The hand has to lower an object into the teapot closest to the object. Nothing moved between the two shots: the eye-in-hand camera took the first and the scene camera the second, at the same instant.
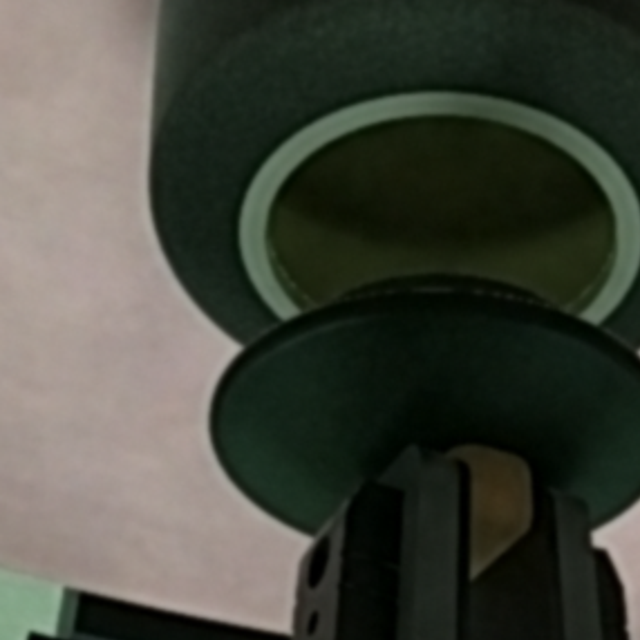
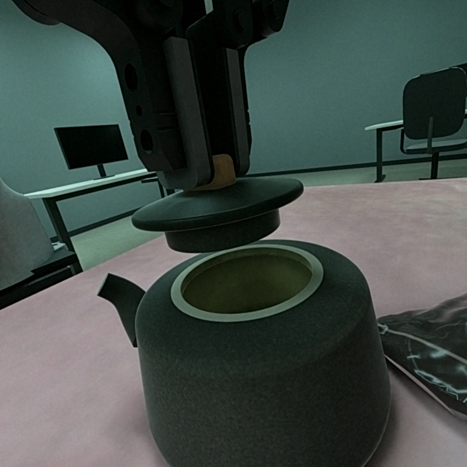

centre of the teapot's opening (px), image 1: (441, 252)
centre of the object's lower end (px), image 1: (442, 374)
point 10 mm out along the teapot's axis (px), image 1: (441, 304)
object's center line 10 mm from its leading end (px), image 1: (441, 435)
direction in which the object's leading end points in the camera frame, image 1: [-0.05, -0.65, 0.76]
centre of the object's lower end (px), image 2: (224, 230)
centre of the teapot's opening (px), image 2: (244, 273)
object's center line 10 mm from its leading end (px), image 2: (218, 204)
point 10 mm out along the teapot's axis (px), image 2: (240, 249)
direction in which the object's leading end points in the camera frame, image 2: [0.18, 0.94, 0.30]
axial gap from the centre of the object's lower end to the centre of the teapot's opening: 18.1 mm
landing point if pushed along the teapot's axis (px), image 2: (232, 273)
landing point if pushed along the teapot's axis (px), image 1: (442, 276)

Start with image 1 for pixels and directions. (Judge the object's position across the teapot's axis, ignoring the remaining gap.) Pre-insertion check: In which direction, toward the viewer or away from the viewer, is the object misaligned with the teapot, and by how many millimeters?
Away from the viewer, 5.1 mm

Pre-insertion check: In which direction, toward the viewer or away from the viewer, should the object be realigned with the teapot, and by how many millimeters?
Toward the viewer, 5.1 mm

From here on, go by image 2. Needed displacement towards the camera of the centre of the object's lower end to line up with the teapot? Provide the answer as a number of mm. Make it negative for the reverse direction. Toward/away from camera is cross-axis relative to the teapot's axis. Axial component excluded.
1.6

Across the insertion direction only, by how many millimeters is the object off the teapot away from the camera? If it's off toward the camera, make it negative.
+1.6 mm
